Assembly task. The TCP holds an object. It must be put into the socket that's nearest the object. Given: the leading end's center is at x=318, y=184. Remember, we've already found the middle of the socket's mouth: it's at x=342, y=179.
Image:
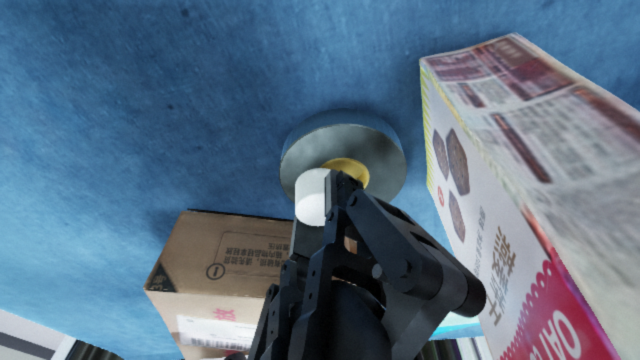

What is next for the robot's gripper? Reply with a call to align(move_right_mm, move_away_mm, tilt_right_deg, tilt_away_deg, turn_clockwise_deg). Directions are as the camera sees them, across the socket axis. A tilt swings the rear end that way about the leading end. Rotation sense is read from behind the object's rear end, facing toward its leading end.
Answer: align(16.6, -0.2, -7, -3, 0)
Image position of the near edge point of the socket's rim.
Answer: x=342, y=159
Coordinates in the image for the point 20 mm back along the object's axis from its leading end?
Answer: x=321, y=206
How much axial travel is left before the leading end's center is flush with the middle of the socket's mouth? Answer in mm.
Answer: 4.6 mm
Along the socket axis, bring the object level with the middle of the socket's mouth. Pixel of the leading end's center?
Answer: x=318, y=179
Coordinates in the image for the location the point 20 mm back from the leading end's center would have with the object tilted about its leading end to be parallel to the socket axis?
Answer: x=317, y=206
